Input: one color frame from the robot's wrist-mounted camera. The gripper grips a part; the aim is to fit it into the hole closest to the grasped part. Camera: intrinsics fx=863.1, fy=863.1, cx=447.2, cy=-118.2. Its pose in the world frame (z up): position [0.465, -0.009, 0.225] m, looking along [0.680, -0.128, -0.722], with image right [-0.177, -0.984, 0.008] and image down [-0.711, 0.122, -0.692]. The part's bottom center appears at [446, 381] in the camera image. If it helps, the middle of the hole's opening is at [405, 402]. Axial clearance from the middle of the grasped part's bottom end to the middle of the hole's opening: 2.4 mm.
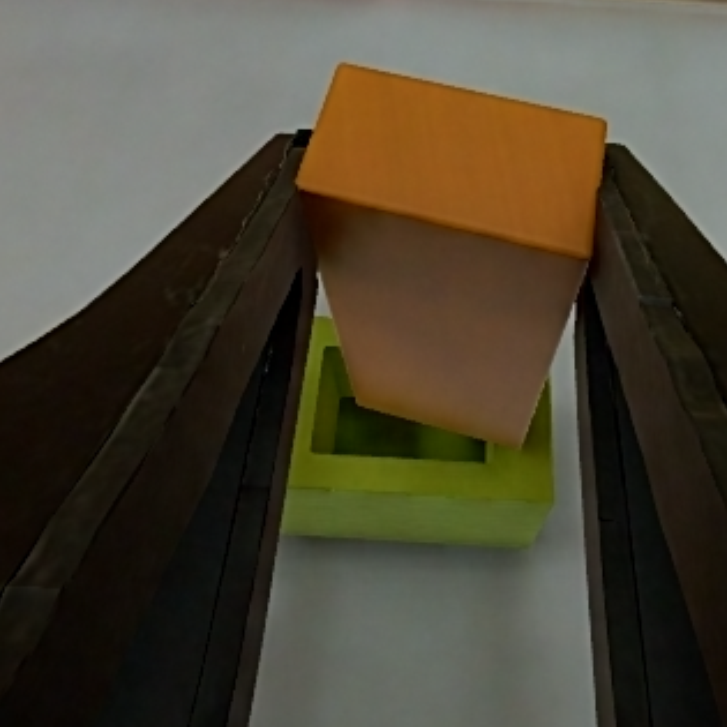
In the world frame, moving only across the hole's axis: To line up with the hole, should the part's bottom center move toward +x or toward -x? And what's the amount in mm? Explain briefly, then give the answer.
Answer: Move to the right ≈ -7.2 mm, along [-0.18, -0.98, 0.00]
Move toward the bottom of the picture ≈ 2.6 mm, along [-0.98, 0.18, 0.00]
x: -7.2 × -0.18 + 2.6 × -0.98 = -1.3 mm
=> 1.3 mm -x
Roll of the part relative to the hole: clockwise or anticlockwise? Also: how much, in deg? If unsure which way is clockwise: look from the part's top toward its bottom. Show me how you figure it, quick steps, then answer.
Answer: Across its bottom, its midline runs from [367, 360] to [528, 403]
Matched to the hole, that would run from [364, 377] to [529, 386]
So it's rolled about 11° clockwise
=> 11 degrees clockwise
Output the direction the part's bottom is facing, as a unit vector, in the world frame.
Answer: [0.02, 0.00, -1.00]
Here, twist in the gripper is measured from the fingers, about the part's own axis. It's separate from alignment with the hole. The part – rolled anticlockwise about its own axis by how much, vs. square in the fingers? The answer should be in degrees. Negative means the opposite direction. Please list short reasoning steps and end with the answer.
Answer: Across its bottom, its midline runs from [367, 360] to [528, 403]
Square in the fingers, that would run from [364, 376] to [529, 386]
So it's rolled about 10° clockwise
=> -10
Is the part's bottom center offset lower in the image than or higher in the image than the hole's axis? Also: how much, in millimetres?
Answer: 2.6 mm higher
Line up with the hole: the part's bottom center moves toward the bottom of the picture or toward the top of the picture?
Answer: Down
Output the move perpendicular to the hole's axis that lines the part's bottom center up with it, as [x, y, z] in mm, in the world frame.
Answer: [-1.3, 7.5, 0.0]
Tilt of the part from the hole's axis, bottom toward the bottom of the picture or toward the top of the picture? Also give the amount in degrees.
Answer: 1 degree up
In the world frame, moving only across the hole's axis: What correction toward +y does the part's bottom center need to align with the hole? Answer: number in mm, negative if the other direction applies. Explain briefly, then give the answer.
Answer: Move to the right ≈ -7.2 mm, along [-0.18, -0.98, 0.00]
Move toward the bottom of the picture ≈ 2.6 mm, along [-0.98, 0.18, 0.00]
y: -7.2 × -0.98 + 2.6 × 0.18 = 7.5 mm
=> 7.5
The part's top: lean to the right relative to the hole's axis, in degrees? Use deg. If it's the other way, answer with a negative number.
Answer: 0
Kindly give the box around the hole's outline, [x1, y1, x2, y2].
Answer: [309, 345, 494, 463]
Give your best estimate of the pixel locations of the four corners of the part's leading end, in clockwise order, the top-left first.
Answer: [379, 317], [534, 358], [520, 451], [355, 405]
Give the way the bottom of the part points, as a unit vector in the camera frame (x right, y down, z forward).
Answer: [-0.01, 0.68, 0.73]
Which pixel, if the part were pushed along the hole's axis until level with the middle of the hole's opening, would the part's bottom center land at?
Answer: [446, 385]
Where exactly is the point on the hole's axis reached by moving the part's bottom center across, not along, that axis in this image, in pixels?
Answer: [404, 398]
